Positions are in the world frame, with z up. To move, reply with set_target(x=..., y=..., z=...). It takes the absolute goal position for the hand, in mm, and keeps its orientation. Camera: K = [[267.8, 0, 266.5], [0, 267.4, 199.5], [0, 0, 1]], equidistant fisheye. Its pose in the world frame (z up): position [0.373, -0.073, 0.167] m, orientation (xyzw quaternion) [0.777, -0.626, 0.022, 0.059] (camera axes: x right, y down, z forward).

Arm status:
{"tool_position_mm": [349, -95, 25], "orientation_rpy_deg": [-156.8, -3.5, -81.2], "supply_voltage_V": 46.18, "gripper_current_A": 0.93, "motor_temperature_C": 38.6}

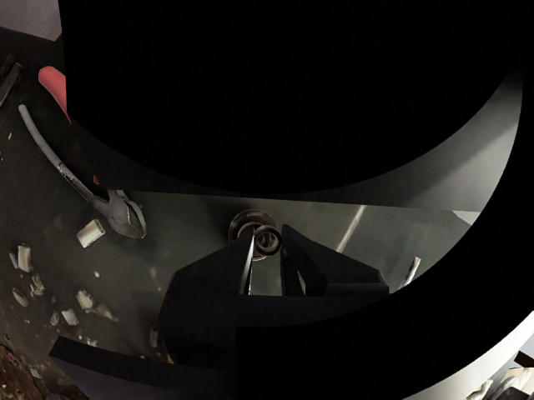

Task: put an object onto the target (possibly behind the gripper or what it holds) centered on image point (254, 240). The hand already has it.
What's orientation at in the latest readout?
[-156.8, -3.5, -81.2]
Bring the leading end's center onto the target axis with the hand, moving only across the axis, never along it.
set_target(x=347, y=-89, z=25)
